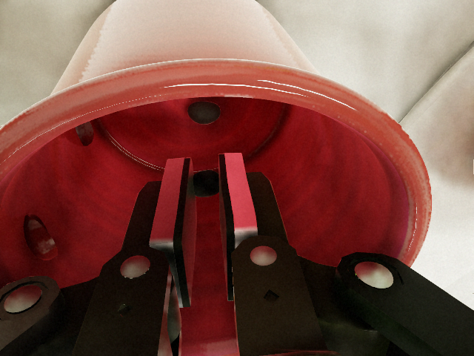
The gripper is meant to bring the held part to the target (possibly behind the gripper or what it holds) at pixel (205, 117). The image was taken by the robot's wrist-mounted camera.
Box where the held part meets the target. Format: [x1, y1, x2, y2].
[130, 80, 270, 220]
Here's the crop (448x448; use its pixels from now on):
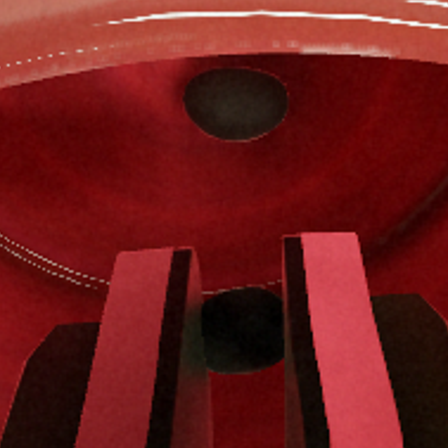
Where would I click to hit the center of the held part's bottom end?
[241, 316]
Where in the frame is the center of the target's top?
[240, 119]
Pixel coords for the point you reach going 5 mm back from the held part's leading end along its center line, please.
[245, 353]
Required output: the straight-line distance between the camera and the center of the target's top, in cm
13.2 cm
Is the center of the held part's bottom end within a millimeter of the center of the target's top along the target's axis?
no
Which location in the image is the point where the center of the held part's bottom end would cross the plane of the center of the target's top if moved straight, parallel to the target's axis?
[220, 137]
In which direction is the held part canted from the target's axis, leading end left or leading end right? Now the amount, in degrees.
0°
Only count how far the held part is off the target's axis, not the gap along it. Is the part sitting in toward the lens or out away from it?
out
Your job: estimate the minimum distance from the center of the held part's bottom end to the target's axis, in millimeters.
3 mm
